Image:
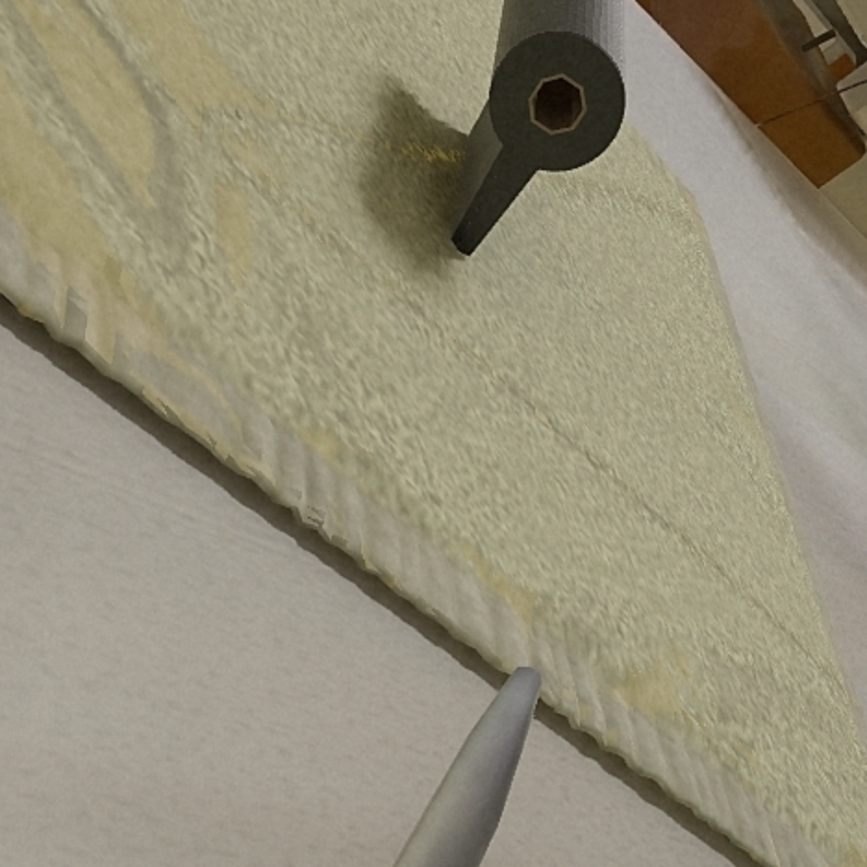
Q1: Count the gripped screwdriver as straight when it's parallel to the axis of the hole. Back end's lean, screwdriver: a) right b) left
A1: b
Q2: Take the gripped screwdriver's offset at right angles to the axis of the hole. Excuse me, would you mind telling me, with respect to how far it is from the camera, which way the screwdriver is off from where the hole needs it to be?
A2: Too near the camera
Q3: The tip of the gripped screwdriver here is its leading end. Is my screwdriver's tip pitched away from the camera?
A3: No.
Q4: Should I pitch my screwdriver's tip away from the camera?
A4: Yes.
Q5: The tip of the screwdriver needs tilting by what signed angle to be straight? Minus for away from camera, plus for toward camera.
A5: -4.6°
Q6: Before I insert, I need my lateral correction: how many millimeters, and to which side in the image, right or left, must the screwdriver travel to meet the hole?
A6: 1.2 mm, left
